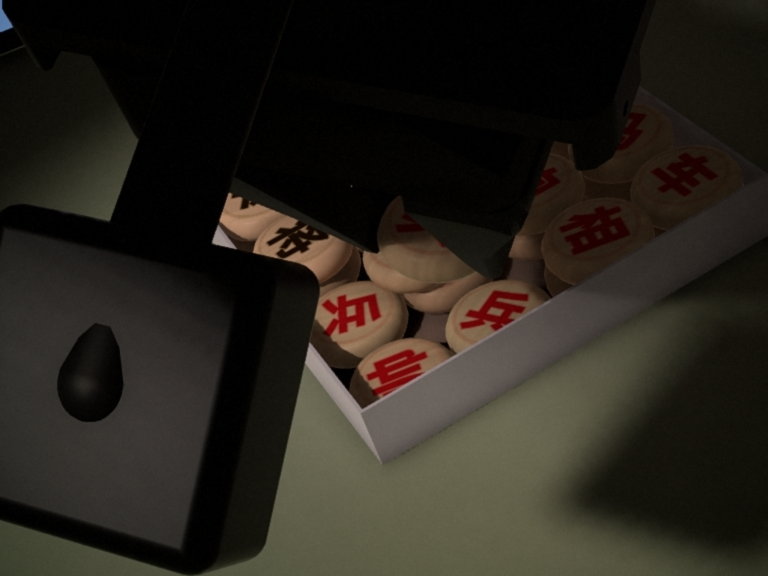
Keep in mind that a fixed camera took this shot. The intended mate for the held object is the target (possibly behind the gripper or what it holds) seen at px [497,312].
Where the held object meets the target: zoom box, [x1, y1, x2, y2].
[290, 160, 660, 530]
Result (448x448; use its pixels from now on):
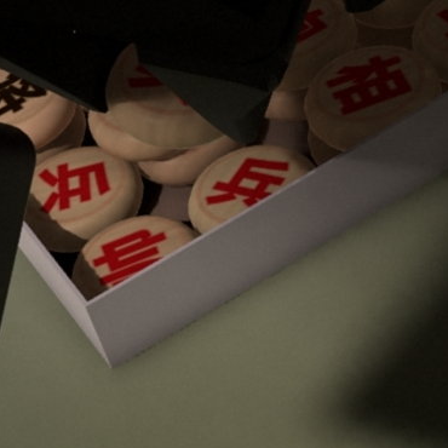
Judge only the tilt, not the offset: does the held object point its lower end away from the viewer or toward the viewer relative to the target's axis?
Away
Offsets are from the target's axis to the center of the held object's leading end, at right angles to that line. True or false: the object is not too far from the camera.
True
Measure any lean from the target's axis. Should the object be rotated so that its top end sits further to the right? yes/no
no
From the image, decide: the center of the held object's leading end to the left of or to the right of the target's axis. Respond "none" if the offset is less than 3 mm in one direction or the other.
Left
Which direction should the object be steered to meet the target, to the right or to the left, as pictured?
It should be steered to the right.
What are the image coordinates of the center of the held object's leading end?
[182, 104]
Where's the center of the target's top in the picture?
[250, 184]
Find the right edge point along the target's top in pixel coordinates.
[311, 163]
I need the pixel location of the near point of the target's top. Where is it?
[265, 225]
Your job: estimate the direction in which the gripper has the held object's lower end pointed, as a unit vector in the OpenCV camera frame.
[0.08, 0.70, 0.71]
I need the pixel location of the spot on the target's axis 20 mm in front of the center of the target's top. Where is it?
[225, 108]
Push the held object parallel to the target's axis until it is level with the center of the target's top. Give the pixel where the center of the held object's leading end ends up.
[228, 236]
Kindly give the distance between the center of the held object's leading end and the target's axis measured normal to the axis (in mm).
14.2
